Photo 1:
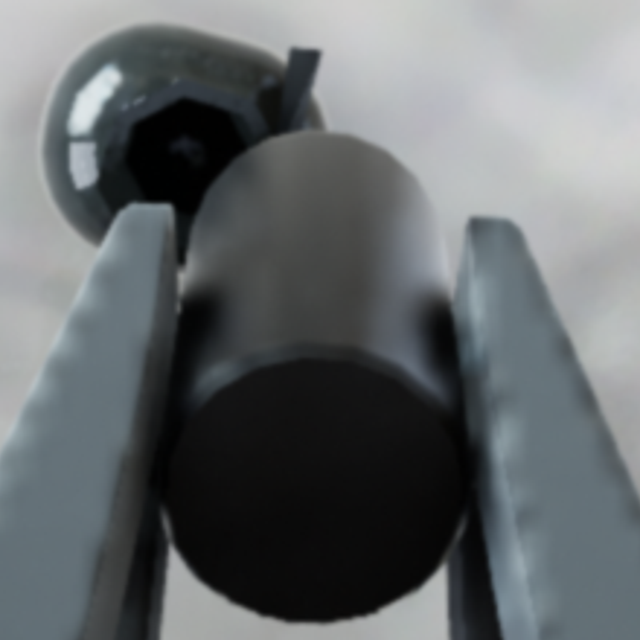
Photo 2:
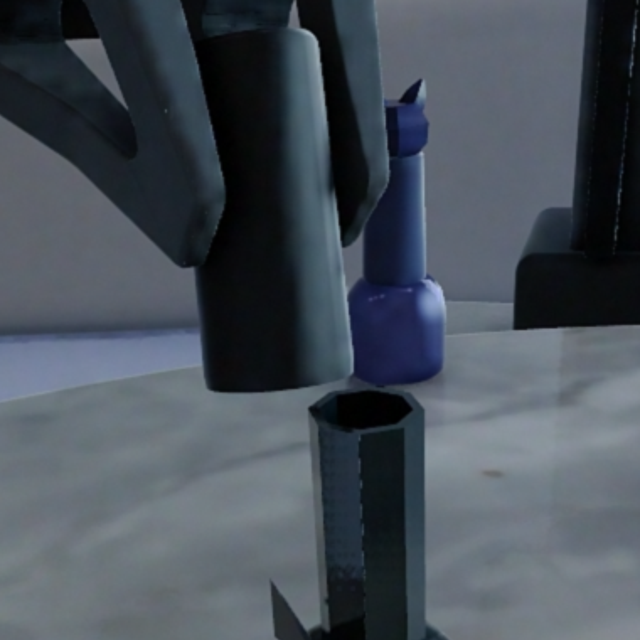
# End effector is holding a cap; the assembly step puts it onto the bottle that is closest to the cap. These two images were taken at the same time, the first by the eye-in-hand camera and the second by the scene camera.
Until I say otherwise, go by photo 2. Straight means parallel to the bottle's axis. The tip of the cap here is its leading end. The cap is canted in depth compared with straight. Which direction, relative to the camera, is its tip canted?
Toward the camera
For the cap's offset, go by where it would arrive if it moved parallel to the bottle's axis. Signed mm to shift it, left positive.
-11.7 mm
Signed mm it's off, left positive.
11.7 mm
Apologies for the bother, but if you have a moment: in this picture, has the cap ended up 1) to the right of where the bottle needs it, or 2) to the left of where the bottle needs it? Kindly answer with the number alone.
2
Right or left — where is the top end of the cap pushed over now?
It is pushed over to the left.
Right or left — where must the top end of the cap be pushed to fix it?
It must be pushed to the right.
